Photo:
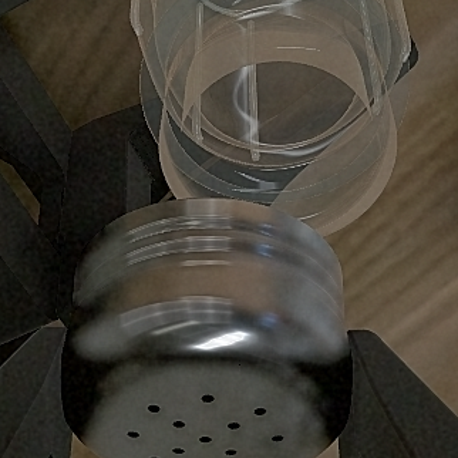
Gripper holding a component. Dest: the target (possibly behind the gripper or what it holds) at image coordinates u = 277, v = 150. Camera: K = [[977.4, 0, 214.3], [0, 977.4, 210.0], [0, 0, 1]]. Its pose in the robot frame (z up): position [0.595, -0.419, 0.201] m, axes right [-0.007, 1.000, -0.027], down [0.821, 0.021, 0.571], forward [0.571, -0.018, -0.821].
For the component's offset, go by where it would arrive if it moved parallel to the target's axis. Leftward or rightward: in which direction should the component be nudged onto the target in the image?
Rightward
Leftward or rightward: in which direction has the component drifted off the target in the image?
Leftward
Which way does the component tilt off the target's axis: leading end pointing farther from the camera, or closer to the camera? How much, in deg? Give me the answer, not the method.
closer, 13 degrees
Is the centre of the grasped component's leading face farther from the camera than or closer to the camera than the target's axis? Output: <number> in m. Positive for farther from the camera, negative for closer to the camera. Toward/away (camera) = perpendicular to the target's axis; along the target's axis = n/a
0.0134
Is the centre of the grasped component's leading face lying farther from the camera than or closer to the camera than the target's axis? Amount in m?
farther, 0.0134 m
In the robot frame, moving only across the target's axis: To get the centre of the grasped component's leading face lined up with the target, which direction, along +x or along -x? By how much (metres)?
-x, 0.0136 m
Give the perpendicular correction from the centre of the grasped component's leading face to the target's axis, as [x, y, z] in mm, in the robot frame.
[-13.6, 8.3, 0.0]
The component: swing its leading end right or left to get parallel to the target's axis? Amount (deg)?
right, 1 degree
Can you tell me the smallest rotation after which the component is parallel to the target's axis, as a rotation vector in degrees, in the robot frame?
[1, -13, 0]
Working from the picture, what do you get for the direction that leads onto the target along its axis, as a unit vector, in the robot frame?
[0.00, 0.00, -1.00]
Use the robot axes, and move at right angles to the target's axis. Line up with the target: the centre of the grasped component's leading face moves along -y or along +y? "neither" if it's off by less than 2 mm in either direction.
+y
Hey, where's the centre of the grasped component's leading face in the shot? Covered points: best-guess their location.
(208, 286)
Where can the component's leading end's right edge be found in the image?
(342, 286)
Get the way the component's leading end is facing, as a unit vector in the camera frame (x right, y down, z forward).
[0.01, -0.74, 0.67]
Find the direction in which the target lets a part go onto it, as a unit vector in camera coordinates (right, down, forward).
[0.03, -0.57, 0.82]
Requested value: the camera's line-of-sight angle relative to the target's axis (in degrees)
31 degrees
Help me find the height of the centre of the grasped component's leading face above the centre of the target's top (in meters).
0.0107 m
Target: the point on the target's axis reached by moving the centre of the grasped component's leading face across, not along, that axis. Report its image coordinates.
(279, 198)
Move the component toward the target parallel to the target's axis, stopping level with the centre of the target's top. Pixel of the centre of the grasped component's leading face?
(211, 236)
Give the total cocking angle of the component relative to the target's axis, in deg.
13 degrees
